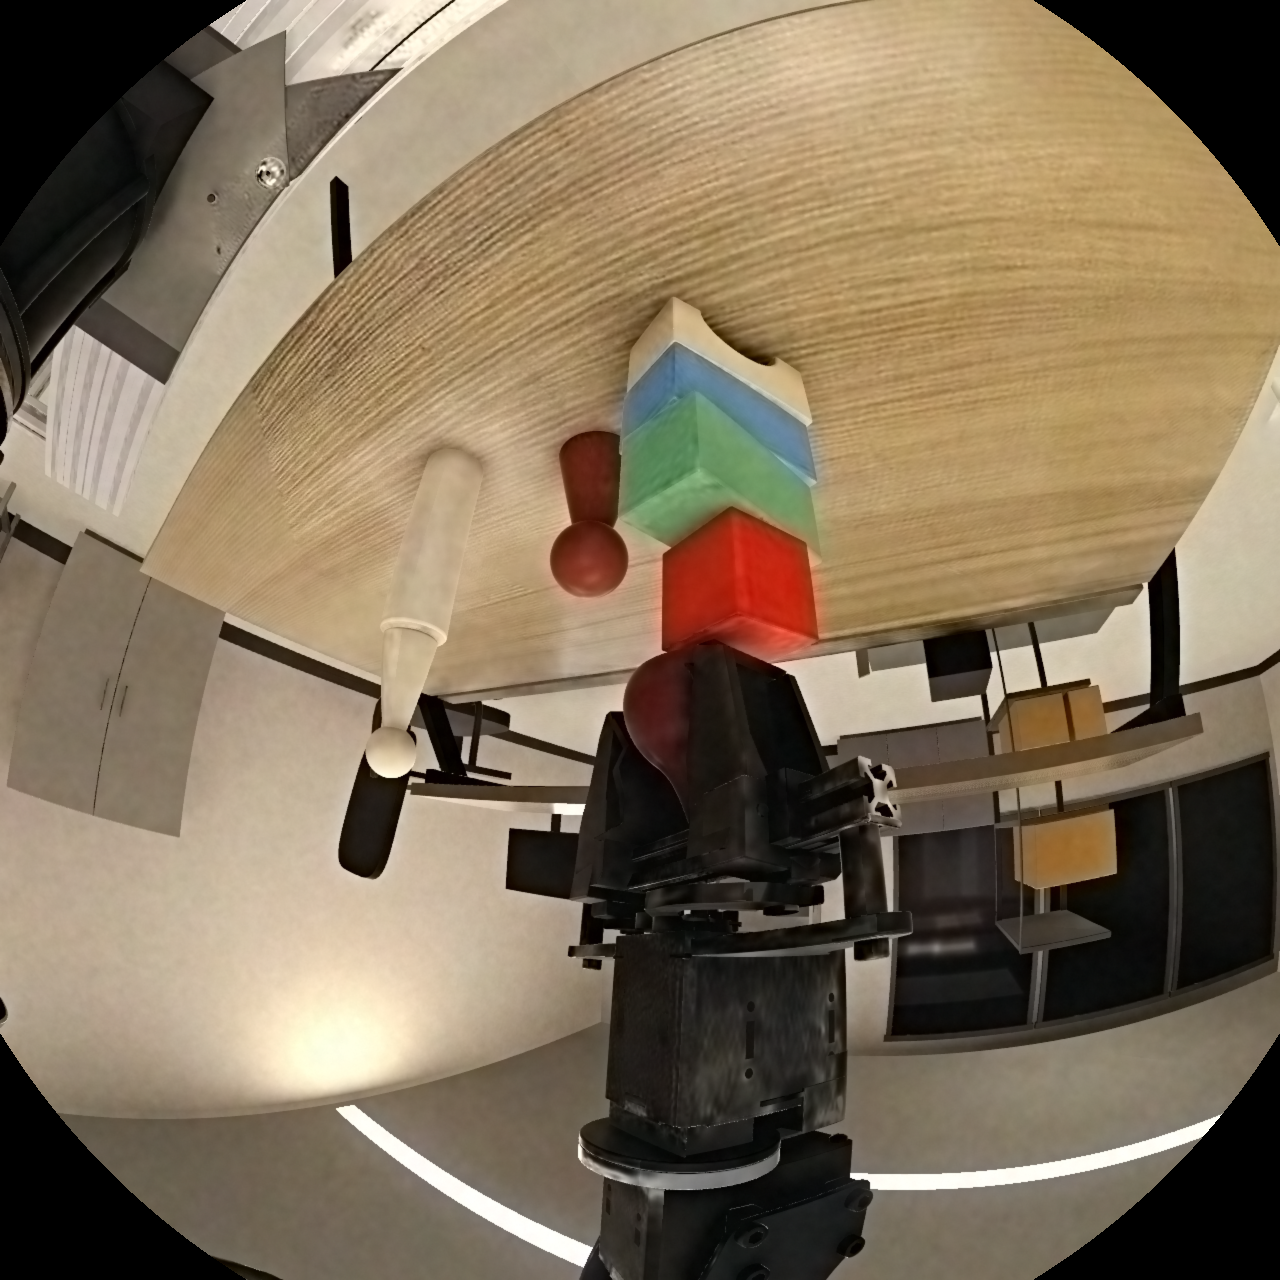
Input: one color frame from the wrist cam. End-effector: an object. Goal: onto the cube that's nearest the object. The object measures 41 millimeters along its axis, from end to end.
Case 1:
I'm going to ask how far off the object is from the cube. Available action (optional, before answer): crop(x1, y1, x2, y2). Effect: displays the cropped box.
crop(510, 500, 970, 960)
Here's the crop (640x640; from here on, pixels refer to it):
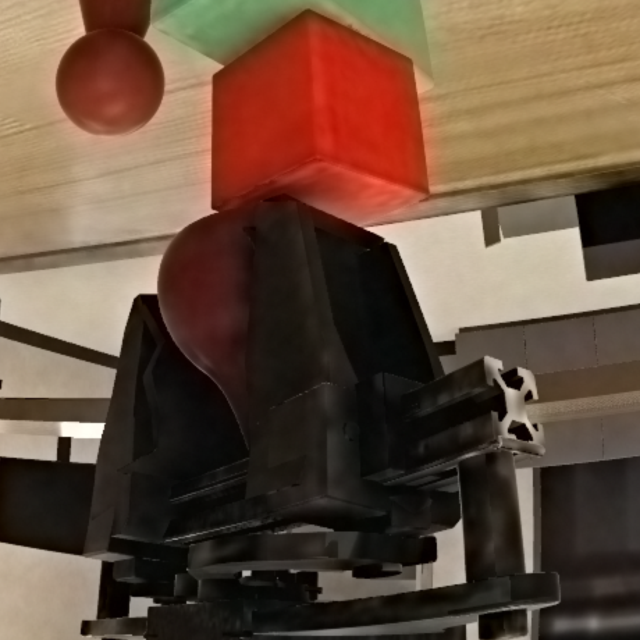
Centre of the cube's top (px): (321, 204)
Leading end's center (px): (241, 244)
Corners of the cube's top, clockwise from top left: (208, 210), (314, 155), (435, 199), (326, 241)
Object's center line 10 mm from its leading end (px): (249, 293)
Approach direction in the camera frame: [0.04, -0.92, 0.38]
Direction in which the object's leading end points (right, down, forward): [-0.11, -0.84, 0.53]
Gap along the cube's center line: 6 mm
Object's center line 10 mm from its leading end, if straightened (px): (240, 296)
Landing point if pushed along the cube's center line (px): (241, 214)

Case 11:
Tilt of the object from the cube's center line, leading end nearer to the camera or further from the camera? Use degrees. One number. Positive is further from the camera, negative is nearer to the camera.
9

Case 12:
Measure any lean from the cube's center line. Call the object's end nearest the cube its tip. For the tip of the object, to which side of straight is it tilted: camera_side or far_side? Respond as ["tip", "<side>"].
["tip", "far_side"]

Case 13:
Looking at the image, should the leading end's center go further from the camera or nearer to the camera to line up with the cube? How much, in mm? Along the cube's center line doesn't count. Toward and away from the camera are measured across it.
4 mm nearer

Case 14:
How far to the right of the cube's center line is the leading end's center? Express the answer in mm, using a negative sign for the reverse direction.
-15

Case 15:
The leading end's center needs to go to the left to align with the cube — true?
No

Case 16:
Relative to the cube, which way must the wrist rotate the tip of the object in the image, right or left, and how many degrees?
Right, 10 degrees

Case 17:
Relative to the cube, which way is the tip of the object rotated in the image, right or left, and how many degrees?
Left, 10 degrees
